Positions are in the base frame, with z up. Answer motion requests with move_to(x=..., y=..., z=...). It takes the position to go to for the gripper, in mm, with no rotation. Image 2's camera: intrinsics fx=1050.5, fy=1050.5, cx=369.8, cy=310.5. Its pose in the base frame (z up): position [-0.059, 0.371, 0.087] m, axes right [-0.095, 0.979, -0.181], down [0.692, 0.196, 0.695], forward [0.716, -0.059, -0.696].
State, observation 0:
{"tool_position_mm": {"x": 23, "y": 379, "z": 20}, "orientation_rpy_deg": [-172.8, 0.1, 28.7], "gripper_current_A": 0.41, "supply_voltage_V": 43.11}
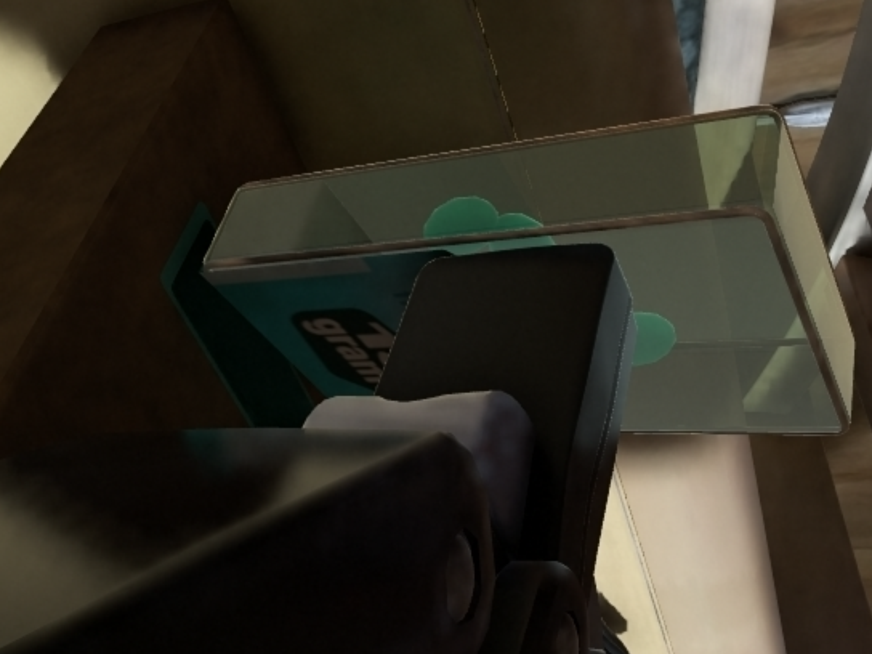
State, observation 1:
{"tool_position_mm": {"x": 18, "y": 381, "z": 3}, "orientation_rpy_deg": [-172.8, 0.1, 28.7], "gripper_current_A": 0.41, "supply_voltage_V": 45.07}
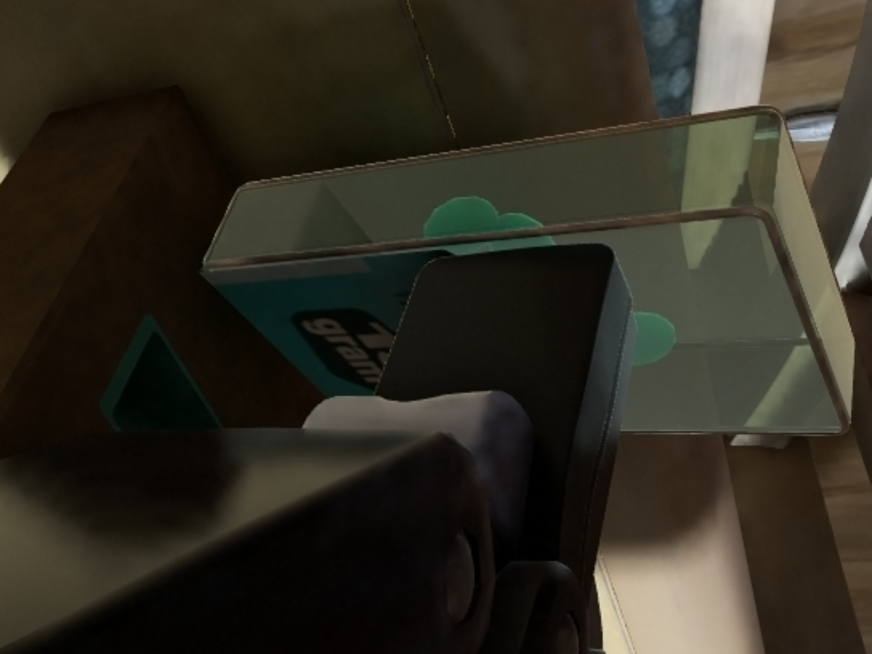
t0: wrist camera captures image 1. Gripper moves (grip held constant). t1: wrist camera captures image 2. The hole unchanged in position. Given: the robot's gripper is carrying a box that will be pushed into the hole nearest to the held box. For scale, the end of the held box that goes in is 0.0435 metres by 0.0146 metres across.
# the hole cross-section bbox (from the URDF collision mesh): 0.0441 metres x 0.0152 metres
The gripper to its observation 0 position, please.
move_to(x=23, y=379, z=20)
